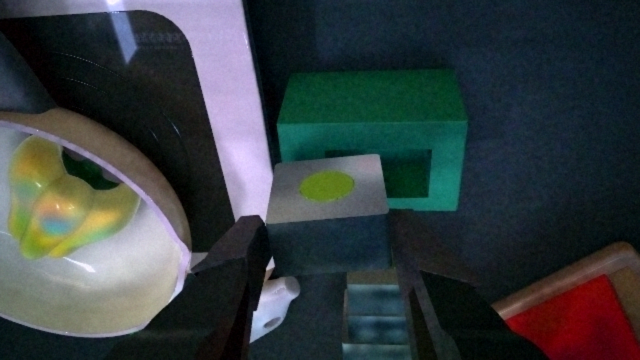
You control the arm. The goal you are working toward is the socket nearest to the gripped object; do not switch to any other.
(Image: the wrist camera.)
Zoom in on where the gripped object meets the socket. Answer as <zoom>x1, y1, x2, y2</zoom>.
<zoom>170, 30, 480, 340</zoom>
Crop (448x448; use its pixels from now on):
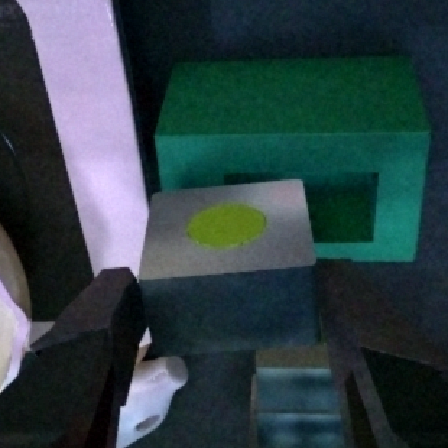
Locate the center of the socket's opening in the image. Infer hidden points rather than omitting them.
[300, 209]
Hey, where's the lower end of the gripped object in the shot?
[231, 221]
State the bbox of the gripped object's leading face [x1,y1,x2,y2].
[152, 178, 307, 261]
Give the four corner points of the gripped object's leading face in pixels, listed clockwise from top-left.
[152, 192], [302, 178], [307, 249], [165, 261]
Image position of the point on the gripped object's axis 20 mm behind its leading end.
[231, 266]
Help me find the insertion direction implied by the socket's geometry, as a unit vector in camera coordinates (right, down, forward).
[0.08, -0.61, 0.78]
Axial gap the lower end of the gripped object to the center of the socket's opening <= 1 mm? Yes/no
no
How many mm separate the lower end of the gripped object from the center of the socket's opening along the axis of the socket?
7 mm
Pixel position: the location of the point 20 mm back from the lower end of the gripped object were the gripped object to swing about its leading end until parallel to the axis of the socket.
[225, 274]
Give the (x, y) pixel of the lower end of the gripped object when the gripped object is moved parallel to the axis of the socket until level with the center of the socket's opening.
[233, 206]
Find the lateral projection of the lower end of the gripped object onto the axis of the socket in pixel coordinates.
[300, 224]
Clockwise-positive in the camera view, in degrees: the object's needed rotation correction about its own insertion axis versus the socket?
3.0°
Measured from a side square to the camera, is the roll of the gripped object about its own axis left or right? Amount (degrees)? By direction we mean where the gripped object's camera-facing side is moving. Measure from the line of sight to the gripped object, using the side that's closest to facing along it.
6.0 deg left
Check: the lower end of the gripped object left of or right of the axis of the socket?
left
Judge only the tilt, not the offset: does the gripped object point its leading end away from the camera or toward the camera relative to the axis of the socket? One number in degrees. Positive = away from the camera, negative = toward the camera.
+6.4
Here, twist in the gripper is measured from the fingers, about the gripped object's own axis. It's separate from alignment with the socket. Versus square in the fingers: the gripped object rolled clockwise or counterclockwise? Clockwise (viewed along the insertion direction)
counterclockwise
